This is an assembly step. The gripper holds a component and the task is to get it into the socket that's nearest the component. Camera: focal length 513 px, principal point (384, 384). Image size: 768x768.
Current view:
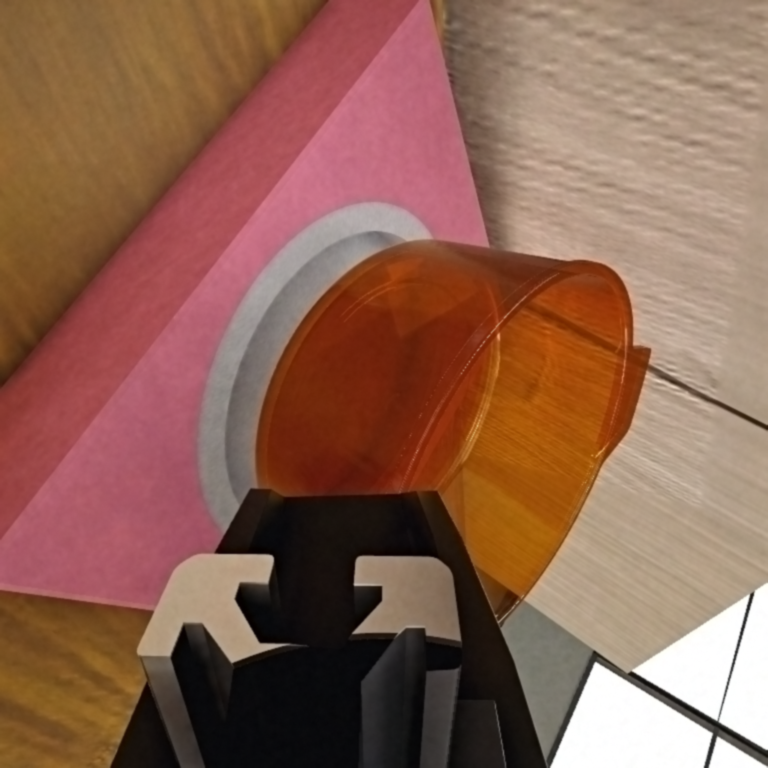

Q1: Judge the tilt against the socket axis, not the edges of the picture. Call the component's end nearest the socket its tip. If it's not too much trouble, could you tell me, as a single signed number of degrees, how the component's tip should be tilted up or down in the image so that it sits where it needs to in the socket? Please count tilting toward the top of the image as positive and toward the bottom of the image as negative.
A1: -3°
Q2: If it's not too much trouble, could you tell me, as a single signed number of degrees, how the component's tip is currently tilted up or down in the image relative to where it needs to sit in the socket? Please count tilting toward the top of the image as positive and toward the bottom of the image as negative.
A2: +3°
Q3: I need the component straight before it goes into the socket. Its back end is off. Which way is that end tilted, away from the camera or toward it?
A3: Toward the camera.
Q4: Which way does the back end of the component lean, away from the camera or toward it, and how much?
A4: Toward the camera, 8 degrees.
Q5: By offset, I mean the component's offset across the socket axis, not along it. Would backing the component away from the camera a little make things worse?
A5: No
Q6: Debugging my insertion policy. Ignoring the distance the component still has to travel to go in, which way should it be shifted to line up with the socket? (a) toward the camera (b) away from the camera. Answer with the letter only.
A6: b
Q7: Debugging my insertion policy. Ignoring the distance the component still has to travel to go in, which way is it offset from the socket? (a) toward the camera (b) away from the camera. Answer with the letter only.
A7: a
